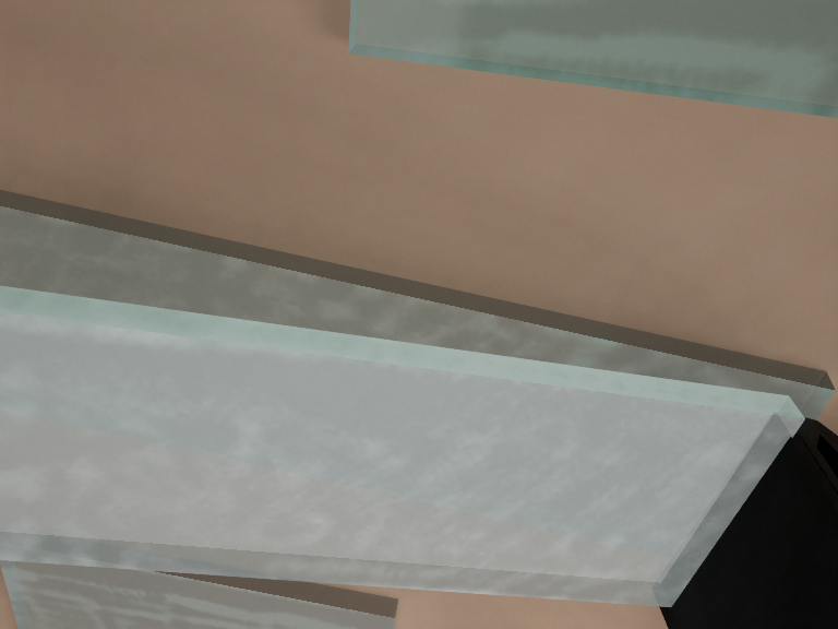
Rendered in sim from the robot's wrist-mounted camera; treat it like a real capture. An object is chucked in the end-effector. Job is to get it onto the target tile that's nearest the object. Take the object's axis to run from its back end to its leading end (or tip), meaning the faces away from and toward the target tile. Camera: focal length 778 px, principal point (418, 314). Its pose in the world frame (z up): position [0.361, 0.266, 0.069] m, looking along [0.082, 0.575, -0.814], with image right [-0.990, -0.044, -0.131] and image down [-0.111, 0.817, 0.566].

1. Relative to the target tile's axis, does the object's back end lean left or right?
right
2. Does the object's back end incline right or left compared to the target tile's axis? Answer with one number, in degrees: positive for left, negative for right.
-13
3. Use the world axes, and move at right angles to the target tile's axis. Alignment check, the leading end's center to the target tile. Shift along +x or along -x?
-x
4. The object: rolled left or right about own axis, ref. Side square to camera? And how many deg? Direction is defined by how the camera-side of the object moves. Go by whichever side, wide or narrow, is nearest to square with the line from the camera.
10 degrees right
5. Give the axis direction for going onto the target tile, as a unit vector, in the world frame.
[0.00, 0.00, -1.00]
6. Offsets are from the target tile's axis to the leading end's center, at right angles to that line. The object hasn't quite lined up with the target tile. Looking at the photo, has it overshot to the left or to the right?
It has overshot to the left.
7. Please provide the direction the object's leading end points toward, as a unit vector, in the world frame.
[0.23, 0.00, -0.97]
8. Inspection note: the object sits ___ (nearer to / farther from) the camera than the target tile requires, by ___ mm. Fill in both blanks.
Nearer to, 3.6 mm
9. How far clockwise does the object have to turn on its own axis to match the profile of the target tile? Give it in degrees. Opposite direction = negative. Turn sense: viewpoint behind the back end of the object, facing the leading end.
-4
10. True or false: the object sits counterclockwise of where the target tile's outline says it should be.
False.
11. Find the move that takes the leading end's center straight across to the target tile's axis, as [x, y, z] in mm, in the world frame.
[-1.6, 4.0, 0.0]
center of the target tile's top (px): (370, 399)
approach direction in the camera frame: [0.13, -0.57, 0.81]
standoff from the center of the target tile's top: 12.4 mm
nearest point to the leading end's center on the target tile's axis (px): (346, 488)
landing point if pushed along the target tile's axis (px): (355, 367)
